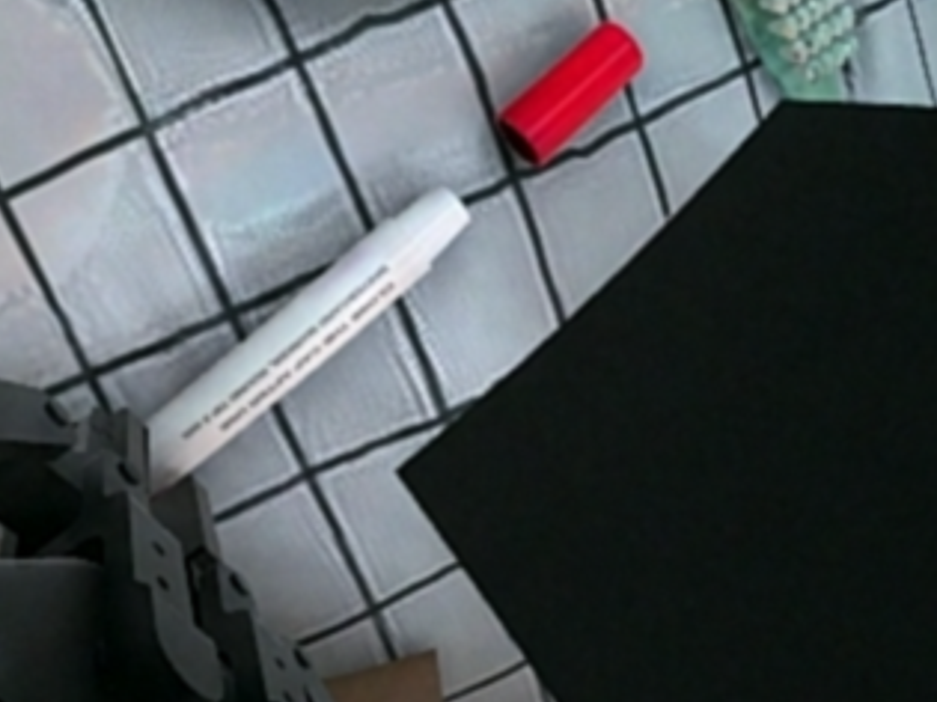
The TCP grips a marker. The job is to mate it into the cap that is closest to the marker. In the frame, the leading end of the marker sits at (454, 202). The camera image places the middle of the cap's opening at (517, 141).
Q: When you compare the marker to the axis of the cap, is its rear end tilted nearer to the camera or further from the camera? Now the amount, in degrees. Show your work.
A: If it were straight, the marker would be seen about 81° from end-on
It's seen about 76° from end-on
Its rear end leans 81 - 76 = 5° nearer to the camera, so its leading end points further from the camera
Answer: nearer, 5°
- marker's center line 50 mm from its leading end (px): (287, 347)
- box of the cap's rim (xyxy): [497, 119, 537, 164]
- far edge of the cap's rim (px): (512, 146)
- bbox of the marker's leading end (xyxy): [437, 183, 471, 220]
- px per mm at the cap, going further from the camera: 1.1
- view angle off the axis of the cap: 75°
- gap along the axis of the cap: 21.2 mm
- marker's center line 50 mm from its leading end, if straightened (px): (286, 345)
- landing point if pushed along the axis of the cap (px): (521, 142)
